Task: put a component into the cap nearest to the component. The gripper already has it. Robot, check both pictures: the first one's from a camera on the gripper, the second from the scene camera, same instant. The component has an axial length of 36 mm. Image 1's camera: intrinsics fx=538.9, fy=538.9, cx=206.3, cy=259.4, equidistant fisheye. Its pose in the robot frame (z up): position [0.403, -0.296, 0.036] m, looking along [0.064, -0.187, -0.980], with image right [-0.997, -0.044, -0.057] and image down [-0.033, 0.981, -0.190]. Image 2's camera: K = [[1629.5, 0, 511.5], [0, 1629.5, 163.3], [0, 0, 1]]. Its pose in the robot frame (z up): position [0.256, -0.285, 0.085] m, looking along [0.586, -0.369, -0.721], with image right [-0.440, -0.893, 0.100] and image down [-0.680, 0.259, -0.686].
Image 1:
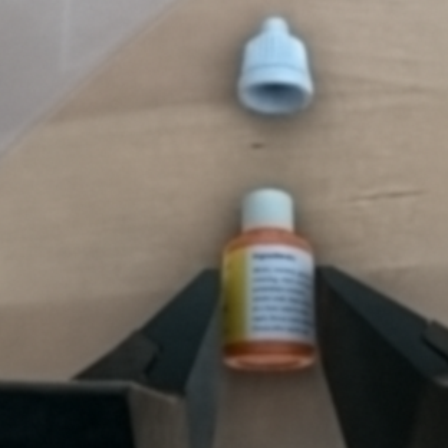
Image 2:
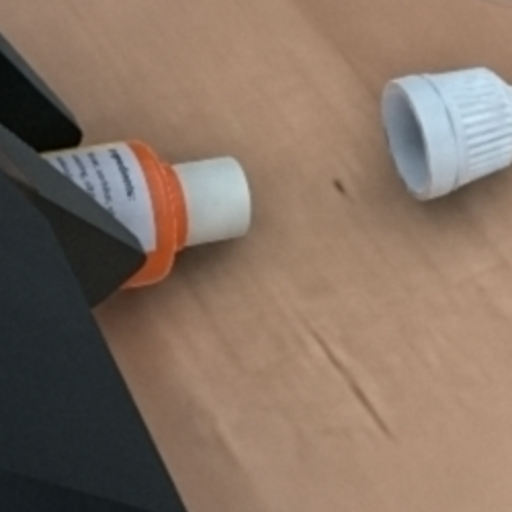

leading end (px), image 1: [267, 201]
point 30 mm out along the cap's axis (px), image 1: [274, 222]
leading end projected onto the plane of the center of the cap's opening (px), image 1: [268, 104]
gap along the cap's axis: 24 mm
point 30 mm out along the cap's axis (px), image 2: [195, 199]
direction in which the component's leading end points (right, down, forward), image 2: [0.85, -0.15, 0.51]
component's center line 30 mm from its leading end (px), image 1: [268, 333]
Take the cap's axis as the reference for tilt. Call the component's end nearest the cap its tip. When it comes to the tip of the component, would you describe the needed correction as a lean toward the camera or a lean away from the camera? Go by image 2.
Toward
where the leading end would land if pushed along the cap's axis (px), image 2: [400, 150]
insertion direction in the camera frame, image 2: [0.89, -0.26, 0.37]
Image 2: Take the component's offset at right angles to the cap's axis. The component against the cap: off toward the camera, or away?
away
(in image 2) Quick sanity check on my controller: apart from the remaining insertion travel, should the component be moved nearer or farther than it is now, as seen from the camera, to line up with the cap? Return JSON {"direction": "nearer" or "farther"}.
{"direction": "nearer"}
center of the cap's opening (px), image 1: [275, 98]
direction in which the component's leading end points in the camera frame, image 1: [0.03, -0.93, 0.36]
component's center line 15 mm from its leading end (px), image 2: [126, 214]
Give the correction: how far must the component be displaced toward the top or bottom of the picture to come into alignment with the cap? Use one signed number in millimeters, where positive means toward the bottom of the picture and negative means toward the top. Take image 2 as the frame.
-1 mm
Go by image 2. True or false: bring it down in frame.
False
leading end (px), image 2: [234, 196]
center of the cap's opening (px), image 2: [405, 141]
